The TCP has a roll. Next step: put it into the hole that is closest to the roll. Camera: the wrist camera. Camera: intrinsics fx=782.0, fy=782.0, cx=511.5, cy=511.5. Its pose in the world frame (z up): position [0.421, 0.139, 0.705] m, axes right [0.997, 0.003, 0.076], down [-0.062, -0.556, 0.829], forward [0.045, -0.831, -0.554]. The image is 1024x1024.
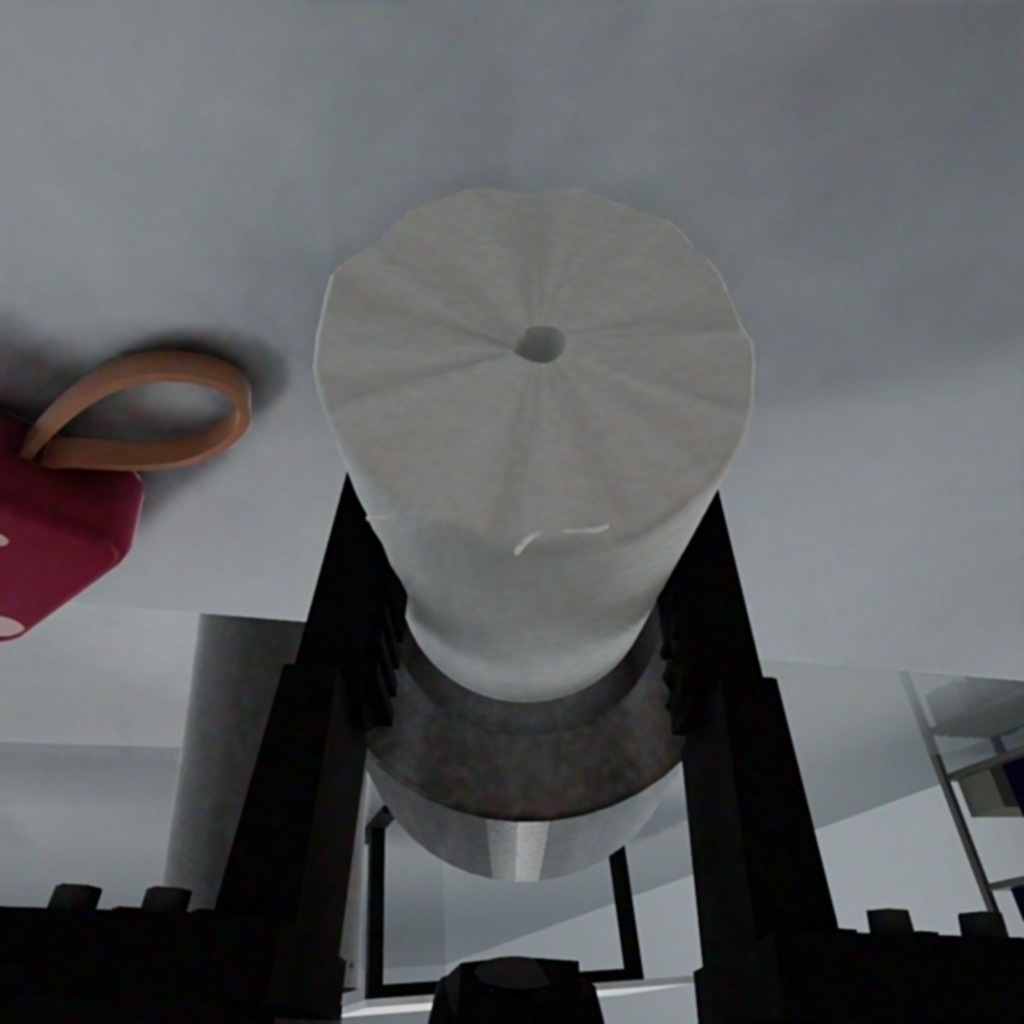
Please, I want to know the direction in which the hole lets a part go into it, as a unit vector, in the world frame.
[0.00, -1.00, 0.00]
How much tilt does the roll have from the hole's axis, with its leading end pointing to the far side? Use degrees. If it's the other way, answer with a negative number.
9
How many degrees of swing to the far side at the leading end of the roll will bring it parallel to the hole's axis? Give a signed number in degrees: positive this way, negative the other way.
-9
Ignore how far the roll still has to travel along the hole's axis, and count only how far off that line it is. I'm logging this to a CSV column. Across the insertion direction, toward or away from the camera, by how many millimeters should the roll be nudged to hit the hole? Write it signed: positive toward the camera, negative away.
2.3
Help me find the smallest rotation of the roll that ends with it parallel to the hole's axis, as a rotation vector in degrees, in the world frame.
[-9, 0, -1]
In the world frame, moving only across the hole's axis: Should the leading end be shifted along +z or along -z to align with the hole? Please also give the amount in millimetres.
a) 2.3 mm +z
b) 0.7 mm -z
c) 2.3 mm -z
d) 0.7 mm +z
a
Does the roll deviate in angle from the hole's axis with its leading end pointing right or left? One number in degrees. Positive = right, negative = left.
-1
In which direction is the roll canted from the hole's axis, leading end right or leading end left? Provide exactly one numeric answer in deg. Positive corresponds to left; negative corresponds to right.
1
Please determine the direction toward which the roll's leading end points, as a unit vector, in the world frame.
[0.01, -0.99, -0.16]
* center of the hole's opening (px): (525, 601)
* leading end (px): (524, 578)
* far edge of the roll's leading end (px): (528, 469)
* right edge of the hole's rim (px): (660, 606)
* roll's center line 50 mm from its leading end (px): (533, 432)
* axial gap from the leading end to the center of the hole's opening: 4.0 mm
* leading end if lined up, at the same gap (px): (525, 590)
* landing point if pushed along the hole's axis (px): (524, 589)
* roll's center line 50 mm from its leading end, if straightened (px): (531, 379)
